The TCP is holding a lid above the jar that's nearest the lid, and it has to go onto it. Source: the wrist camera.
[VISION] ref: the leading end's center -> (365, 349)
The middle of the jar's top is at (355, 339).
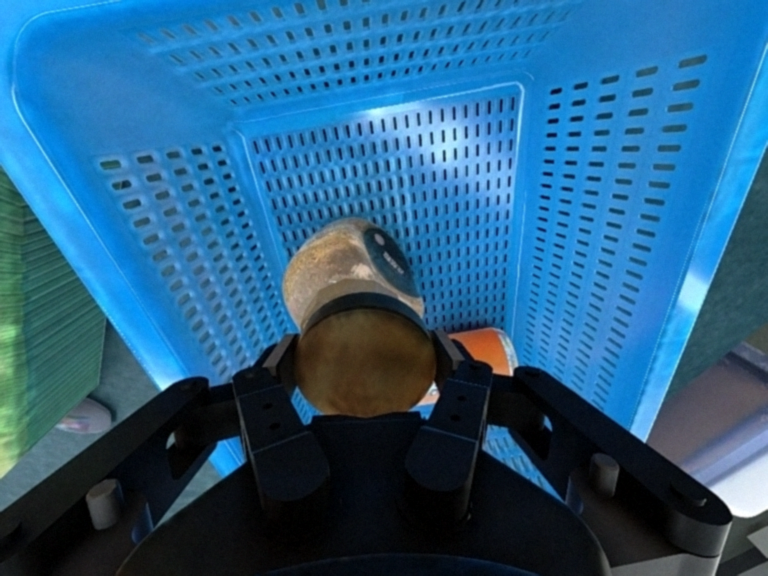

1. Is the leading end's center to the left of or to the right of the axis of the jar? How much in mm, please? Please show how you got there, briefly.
Leading end at (365, 349), jar at (355, 339)
Gap along the axis ≈ 7.6 mm
Pushed straight on, it lands at (365, 340)
Its miss has a component of 9.7 px to the right
Scale that way ≈ 1.89 px/mm
Offset = 9.7 / 1.89 = 5.1 mm
Answer: right, 5.1 mm
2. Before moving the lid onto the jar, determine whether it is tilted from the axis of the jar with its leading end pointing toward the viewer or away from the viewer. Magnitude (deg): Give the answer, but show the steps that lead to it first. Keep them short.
If it were straight, the lid would be seen about 39° from end-on
It's seen about 35° from end-on
Its rear end leans 39 - 35 = 4° toward the viewer, so its leading end points away from the viewer
Answer: away, 4°
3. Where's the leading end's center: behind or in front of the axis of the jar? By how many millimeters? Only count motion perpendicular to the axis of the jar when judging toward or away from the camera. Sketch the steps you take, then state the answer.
Leading end at (365, 349), jar at (355, 339)
Gap along the axis ≈ 7.6 mm
Pushed straight on, it lands at (365, 340)
Its miss has a component of 1.4 px away from the viewer
Scale that way ≈ 1.52 px/mm
Offset = 1.4 / 1.52 = 0.9 mm
Answer: behind, 0.9 mm
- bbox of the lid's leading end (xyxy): [300, 290, 429, 399]
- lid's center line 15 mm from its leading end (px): (365, 368)
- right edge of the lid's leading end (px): (429, 348)
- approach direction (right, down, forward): [-0.07, -0.46, 0.88]
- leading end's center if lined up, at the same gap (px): (355, 348)
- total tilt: 5°
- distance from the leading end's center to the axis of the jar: 5.2 mm
